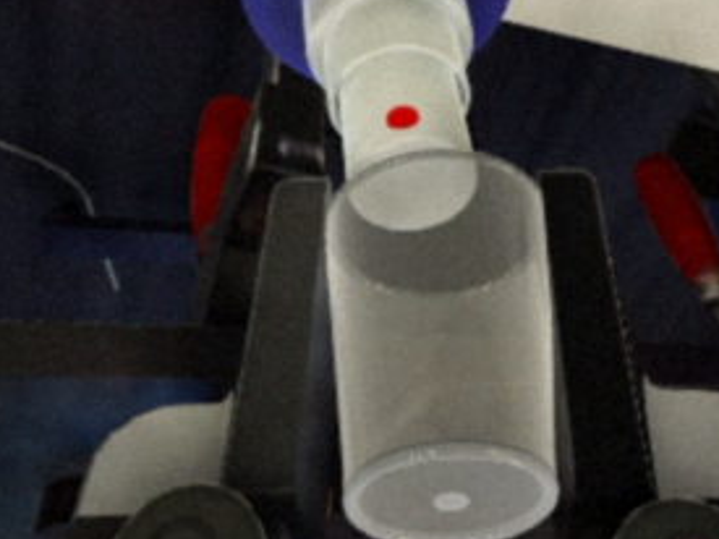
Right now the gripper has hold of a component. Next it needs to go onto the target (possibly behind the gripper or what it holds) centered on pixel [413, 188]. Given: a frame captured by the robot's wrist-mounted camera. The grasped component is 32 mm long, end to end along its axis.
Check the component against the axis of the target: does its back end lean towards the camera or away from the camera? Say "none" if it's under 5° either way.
none

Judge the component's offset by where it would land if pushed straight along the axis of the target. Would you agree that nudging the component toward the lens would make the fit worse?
Yes

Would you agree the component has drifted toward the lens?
Yes

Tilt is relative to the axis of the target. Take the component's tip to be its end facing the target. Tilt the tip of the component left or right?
Left

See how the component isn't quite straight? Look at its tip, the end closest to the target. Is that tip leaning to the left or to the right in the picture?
Right
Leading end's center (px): [437, 228]
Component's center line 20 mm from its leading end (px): [445, 385]
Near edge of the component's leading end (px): [424, 147]
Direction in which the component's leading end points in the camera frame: [-0.05, -0.66, 0.75]
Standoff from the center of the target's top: 13.6 mm
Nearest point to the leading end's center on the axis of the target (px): [427, 268]
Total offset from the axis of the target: 7.3 mm
